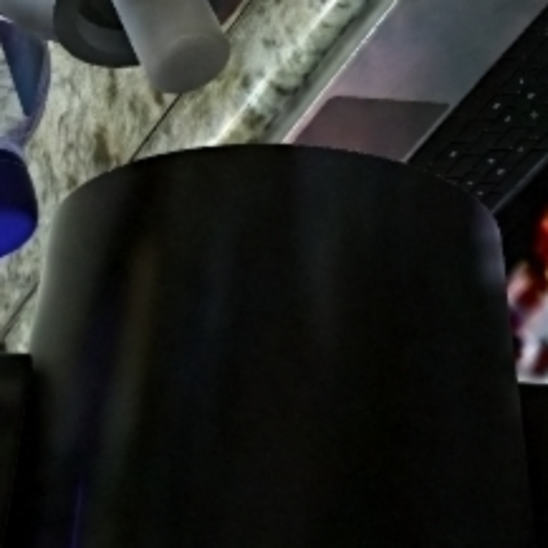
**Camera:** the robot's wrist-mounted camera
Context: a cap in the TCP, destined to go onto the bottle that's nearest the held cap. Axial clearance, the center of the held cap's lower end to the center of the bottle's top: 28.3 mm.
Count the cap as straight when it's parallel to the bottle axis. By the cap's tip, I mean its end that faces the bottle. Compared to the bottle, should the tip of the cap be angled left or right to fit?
Left.
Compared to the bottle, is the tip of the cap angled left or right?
Right.
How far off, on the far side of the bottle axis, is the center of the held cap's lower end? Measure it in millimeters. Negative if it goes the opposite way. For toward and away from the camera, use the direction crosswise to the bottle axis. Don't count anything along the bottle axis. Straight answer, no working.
0
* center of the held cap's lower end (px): (275, 249)
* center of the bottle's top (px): (192, 69)
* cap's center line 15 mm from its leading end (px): (271, 385)
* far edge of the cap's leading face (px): (310, 325)
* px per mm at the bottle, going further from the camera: 4.3
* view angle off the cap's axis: 67 deg
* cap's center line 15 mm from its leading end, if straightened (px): (332, 369)
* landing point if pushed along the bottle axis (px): (188, 68)
